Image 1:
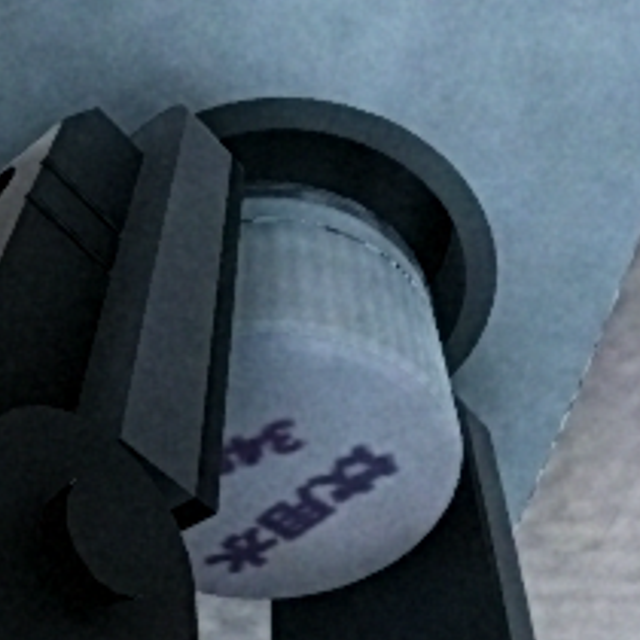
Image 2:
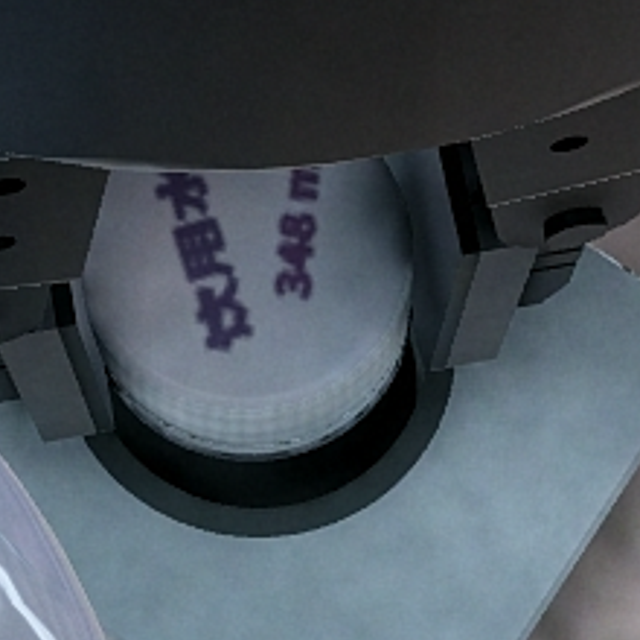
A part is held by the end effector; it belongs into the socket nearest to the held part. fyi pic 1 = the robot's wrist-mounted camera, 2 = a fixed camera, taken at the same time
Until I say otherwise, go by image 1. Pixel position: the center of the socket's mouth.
[287, 290]
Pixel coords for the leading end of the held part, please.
[260, 333]
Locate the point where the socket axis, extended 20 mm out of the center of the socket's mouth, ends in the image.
[277, 447]
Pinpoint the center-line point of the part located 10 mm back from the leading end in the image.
[264, 407]
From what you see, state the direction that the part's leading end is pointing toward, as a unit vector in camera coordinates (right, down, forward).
[-0.05, -0.54, 0.84]
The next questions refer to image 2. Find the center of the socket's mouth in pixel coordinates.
[258, 343]
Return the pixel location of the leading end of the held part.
[251, 302]
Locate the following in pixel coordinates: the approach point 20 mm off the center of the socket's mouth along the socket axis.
[262, 271]
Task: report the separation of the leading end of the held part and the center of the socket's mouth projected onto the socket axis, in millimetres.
3.9
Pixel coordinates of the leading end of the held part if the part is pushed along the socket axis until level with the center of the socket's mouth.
[250, 315]
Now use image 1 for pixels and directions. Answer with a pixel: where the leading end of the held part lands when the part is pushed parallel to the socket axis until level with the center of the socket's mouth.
[263, 306]
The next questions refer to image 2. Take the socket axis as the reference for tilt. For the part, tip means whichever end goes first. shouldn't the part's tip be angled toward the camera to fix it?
yes
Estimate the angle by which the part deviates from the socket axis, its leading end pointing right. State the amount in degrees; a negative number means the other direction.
0
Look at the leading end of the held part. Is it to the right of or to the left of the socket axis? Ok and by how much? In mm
0.9 mm left
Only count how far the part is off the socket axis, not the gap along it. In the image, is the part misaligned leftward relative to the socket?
Yes
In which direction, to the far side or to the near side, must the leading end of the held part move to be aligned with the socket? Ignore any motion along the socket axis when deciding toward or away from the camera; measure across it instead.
near side
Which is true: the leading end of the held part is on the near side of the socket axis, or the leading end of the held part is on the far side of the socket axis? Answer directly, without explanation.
far side
